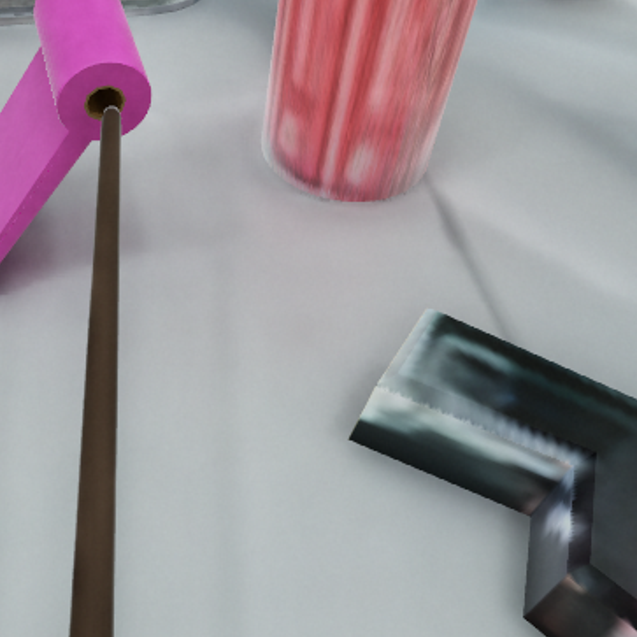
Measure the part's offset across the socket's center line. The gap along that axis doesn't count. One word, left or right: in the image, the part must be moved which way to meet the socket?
left

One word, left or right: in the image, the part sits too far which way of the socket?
right

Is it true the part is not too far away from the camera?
Yes

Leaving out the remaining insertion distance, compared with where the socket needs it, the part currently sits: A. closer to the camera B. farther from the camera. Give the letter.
A

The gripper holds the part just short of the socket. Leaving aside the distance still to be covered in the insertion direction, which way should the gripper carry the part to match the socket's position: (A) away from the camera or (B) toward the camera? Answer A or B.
A

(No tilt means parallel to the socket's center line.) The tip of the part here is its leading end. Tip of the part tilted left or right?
Right

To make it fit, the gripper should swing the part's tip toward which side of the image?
Left

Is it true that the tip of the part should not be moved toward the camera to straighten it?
Yes

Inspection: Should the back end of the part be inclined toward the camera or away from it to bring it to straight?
The back end should be inclined 2° toward the camera.

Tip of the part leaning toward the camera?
Yes
